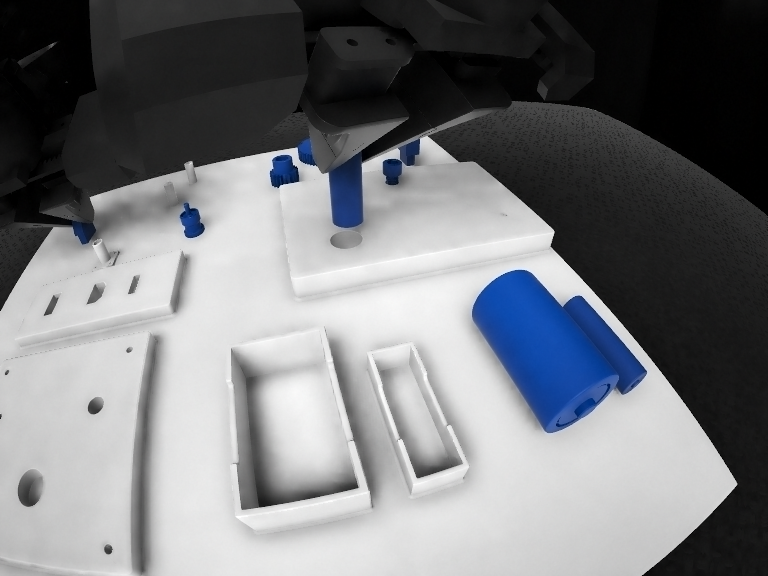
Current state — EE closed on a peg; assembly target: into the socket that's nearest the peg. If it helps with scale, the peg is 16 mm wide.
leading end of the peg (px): (348, 221)
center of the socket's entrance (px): (346, 239)
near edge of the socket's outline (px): (346, 248)
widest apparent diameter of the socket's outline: 32 px
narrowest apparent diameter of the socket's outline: 18 px
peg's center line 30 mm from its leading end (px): (344, 165)
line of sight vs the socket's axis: 56.0°
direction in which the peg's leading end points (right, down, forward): [0.01, 0.79, 0.61]
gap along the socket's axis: 10.2 mm
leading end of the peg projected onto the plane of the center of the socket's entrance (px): (349, 237)
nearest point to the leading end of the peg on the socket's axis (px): (345, 222)
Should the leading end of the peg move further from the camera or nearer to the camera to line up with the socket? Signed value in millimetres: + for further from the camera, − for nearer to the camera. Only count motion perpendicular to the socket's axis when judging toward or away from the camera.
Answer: -1.4
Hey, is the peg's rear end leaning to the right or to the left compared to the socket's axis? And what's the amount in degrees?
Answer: right, 0.3°
